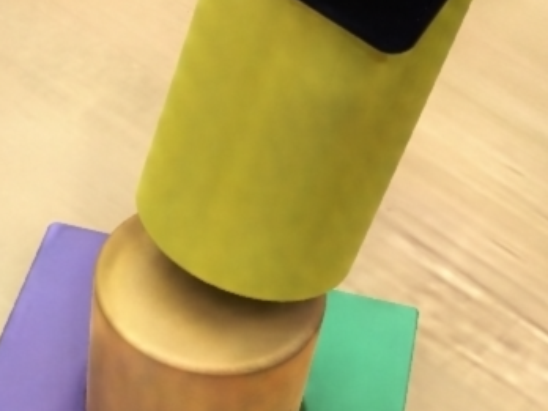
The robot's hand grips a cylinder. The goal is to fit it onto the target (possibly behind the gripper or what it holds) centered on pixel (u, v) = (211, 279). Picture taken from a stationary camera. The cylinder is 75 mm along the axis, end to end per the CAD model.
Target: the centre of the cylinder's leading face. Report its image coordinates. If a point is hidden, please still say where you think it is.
x=244, y=225

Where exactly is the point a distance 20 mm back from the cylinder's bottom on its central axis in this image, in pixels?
x=282, y=130

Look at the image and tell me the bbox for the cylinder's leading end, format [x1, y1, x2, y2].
[134, 153, 352, 303]

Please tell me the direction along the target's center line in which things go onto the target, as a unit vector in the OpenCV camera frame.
[-0.13, 0.63, 0.77]

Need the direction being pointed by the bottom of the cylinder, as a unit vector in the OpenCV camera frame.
[-0.31, 0.72, 0.62]

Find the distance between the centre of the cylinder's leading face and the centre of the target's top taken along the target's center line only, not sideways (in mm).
7.2

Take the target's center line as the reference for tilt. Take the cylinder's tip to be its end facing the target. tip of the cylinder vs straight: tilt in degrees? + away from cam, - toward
-11.1°

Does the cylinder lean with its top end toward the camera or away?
away

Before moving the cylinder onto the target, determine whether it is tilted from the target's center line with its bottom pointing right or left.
left

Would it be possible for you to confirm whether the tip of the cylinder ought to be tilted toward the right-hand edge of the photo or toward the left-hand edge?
It ought to be tilted toward the right-hand edge.

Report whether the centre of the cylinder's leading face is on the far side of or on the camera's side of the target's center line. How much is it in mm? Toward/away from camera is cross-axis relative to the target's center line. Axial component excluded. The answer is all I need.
6.8 mm to the far side
